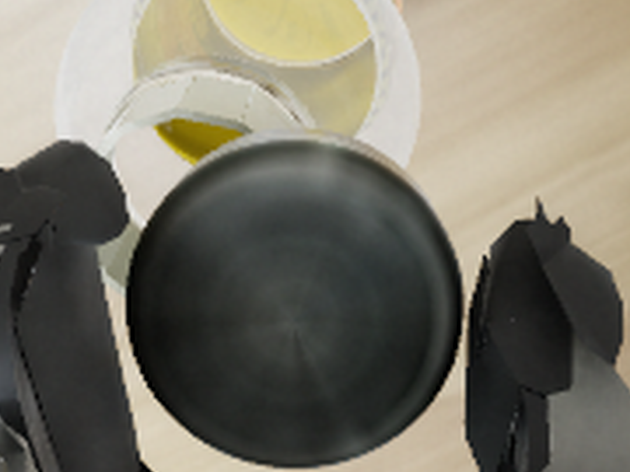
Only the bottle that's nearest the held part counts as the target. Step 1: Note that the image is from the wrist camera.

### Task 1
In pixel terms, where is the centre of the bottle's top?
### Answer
(190, 223)
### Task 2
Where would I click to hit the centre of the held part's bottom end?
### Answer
(297, 279)
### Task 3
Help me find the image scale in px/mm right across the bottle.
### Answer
6.8
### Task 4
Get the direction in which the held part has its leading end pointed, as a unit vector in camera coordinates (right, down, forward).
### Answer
[-0.01, -0.12, 0.99]
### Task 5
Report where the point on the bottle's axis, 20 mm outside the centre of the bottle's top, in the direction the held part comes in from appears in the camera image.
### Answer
(162, 291)
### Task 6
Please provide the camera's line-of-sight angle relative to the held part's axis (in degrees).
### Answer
14
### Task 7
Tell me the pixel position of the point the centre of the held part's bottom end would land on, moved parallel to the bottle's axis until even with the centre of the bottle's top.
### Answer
(303, 242)
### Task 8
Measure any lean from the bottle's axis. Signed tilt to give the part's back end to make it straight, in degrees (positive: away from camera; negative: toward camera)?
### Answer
+15°
